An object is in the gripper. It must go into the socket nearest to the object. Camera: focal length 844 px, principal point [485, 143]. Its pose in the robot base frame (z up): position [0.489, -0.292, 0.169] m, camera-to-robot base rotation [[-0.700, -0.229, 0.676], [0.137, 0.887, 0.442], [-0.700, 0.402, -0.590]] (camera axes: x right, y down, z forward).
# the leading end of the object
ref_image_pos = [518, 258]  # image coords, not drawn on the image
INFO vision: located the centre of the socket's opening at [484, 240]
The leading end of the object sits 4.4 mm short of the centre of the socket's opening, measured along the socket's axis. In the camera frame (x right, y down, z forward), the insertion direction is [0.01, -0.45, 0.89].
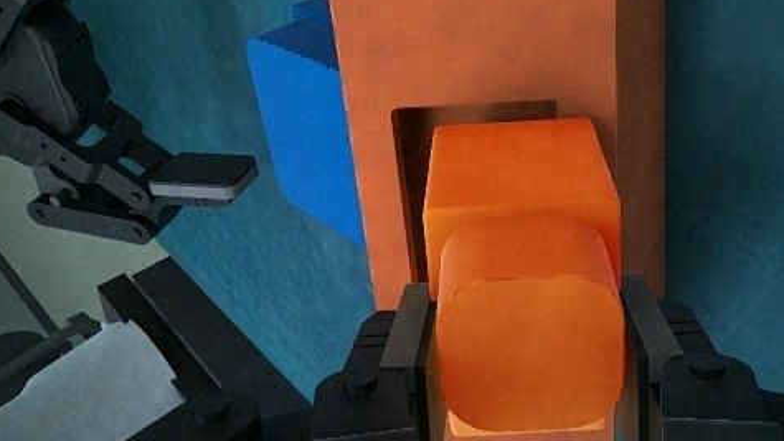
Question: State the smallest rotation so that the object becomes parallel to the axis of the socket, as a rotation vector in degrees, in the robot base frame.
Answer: [-3, 1, -3]
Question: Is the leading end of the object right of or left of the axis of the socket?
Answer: right
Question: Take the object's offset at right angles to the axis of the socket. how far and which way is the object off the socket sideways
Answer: 7.4 mm right
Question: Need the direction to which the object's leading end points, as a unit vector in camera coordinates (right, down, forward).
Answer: [-0.01, -0.38, 0.93]
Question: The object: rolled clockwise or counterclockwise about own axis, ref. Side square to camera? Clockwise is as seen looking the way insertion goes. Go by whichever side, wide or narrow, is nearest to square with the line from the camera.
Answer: clockwise
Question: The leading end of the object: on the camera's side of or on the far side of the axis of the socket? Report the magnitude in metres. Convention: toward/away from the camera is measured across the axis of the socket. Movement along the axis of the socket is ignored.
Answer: 0.0019 m to the far side
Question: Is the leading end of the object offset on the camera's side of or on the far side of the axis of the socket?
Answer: far side
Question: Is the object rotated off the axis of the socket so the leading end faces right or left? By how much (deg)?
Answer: 1° left
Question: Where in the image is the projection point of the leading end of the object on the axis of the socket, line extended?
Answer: [484, 251]
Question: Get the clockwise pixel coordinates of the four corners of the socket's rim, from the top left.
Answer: [389, 108], [559, 98], [566, 353], [421, 360]
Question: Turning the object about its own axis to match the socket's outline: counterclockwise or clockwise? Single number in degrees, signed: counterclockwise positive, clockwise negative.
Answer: 1
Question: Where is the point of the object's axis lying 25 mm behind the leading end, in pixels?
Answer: [524, 324]
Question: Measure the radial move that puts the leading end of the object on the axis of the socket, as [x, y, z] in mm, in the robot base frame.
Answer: [5.1, -2.7, 5.0]
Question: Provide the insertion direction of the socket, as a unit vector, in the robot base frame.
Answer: [0.70, 0.00, -0.71]
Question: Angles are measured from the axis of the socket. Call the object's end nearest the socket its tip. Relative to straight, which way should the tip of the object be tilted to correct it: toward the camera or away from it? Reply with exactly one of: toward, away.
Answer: toward
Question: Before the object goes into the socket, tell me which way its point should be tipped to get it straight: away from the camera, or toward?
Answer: Toward
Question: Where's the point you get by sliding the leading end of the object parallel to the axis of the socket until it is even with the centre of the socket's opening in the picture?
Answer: [518, 247]
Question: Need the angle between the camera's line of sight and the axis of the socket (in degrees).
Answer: 33
